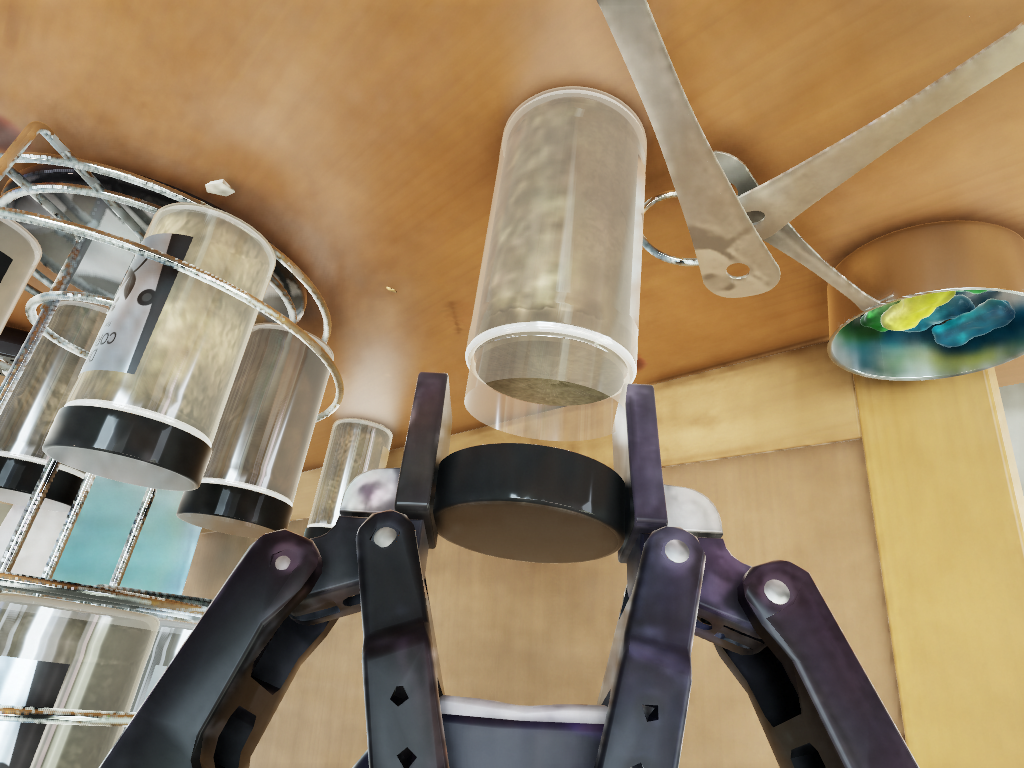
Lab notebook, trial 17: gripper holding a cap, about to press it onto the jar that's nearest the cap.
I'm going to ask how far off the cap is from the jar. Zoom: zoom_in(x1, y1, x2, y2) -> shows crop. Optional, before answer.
zoom_in(330, 230, 690, 590)
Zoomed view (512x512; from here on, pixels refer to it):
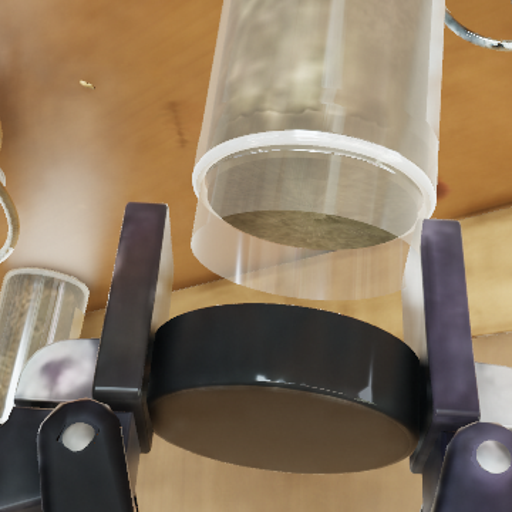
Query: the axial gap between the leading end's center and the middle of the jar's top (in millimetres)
27.5 mm
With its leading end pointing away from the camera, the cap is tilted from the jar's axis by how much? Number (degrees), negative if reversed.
6
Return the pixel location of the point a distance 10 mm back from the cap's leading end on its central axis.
x=279, y=419
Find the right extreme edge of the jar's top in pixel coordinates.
x=417, y=219
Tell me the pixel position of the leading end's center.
x=285, y=361
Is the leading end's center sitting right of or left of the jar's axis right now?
Left
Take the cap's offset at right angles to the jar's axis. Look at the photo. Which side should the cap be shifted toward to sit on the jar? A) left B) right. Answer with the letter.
B
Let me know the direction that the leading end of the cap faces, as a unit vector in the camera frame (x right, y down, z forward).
[0.11, -0.85, 0.51]
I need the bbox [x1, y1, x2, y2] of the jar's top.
[206, 157, 417, 249]
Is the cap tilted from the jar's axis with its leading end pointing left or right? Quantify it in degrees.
Left, 1°
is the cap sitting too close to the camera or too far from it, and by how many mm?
too far from the camera, 2.0 mm
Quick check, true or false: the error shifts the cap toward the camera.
False
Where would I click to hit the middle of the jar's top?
x=311, y=208
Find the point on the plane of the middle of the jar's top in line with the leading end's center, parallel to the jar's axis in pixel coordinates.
x=302, y=212
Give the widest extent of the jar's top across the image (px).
212 px
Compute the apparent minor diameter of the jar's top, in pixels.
90 px
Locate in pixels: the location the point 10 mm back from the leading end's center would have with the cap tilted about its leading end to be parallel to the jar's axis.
x=278, y=421
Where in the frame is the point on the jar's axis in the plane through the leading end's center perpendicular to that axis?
x=294, y=359
